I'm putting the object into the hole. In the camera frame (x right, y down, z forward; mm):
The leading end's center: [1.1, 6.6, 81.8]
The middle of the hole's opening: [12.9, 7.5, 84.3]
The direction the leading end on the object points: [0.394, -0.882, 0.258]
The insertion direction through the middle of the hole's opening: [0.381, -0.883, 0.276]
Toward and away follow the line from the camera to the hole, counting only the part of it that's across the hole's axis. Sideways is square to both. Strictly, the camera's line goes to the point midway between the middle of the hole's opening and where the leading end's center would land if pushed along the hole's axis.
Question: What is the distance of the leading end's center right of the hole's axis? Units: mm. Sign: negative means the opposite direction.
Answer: -11

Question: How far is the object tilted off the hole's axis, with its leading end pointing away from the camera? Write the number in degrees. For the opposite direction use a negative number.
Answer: -1

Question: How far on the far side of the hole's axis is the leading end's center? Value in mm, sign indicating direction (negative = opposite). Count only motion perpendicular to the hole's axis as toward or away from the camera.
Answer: -3

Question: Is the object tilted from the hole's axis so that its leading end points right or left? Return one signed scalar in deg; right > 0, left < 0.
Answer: 1
